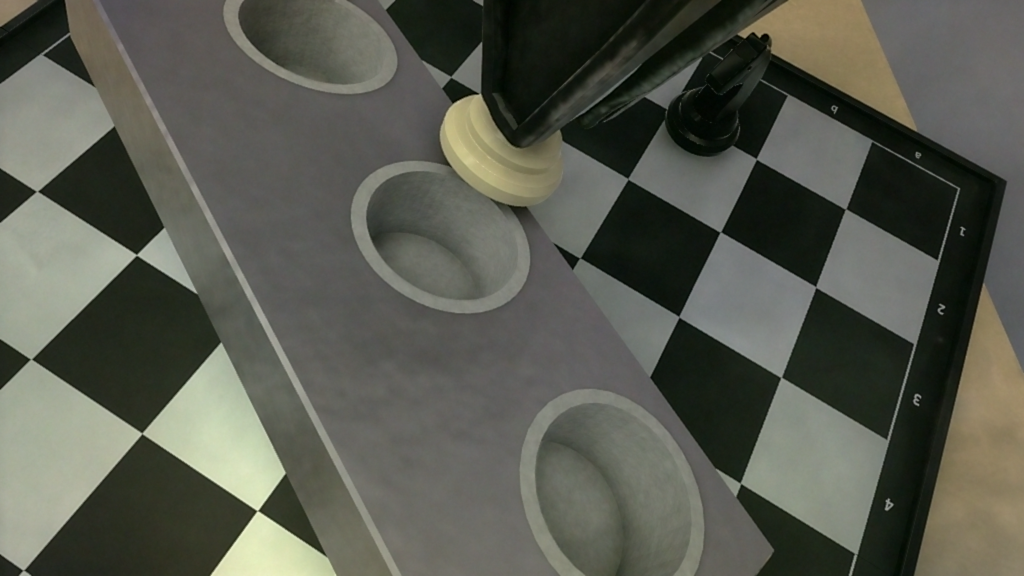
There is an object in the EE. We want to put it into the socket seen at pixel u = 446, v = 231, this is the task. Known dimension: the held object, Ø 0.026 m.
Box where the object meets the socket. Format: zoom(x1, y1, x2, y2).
zoom(220, 0, 610, 390)
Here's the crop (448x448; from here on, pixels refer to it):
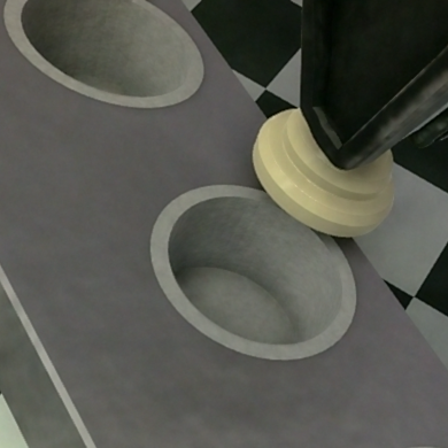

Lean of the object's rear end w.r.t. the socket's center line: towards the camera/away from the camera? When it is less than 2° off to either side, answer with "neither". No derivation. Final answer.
neither

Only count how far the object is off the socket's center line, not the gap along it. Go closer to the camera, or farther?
Closer.

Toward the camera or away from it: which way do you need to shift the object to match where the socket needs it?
Toward

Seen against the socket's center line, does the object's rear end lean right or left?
right

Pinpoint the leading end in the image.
[320, 180]

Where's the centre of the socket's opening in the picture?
[259, 266]

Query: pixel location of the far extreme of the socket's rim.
[290, 214]

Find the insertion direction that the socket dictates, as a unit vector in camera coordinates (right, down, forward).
[-0.43, 0.53, 0.73]

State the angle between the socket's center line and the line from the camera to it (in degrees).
44°

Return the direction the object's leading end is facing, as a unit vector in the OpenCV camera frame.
[-0.46, 0.53, 0.71]

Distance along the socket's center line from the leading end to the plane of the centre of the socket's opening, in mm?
4 mm

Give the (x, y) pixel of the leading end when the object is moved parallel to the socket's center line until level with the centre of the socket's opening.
[311, 195]
